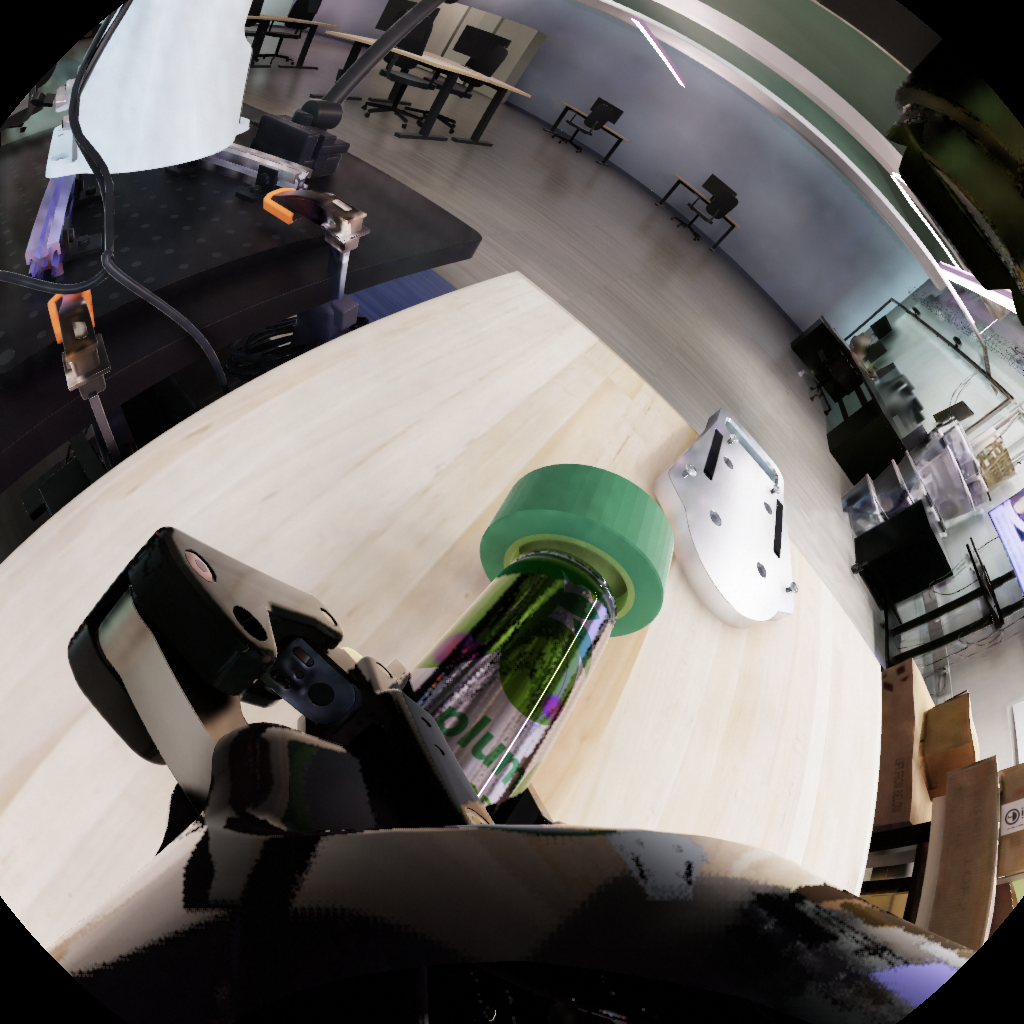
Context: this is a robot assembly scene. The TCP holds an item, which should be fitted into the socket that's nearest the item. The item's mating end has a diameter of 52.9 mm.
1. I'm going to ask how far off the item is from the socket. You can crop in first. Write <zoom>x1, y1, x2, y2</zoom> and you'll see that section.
<zoom>330, 410, 680, 760</zoom>
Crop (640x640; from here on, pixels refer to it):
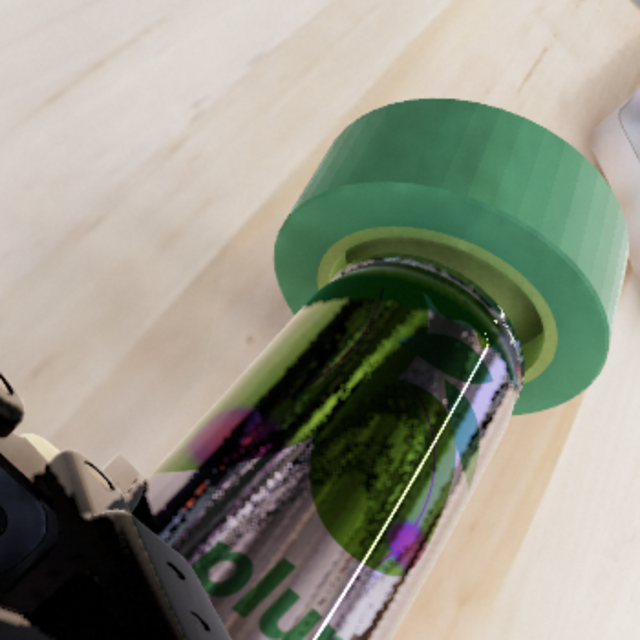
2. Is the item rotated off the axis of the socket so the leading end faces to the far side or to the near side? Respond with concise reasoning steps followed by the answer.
If it were straight, the item would be seen about 57° from end-on
It's seen about 47° from end-on
Its tail end leans 57 - 47 = 10° to the near side, so its leading end points to the far side
Final answer: far side
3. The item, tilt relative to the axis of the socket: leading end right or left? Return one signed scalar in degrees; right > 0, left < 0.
+8
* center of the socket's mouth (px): [433, 317]
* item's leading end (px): [420, 345]
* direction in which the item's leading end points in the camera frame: [0.48, -0.46, 0.75]
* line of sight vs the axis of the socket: 55°
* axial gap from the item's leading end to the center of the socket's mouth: 8.7 mm
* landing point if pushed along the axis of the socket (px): [432, 317]
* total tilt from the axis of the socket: 14°
